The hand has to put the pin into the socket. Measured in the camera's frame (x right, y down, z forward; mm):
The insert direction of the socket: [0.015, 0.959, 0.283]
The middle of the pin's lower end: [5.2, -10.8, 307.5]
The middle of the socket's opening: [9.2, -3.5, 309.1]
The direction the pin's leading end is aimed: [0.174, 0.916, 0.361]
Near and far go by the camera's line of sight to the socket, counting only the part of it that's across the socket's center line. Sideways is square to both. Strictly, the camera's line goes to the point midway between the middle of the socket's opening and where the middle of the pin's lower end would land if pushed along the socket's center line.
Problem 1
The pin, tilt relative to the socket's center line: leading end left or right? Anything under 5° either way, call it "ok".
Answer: right
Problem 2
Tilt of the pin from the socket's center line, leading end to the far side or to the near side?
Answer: far side
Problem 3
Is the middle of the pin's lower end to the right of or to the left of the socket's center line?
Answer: left
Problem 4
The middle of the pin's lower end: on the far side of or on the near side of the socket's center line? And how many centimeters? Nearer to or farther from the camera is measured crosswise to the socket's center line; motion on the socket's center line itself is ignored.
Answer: 0.05 cm to the far side
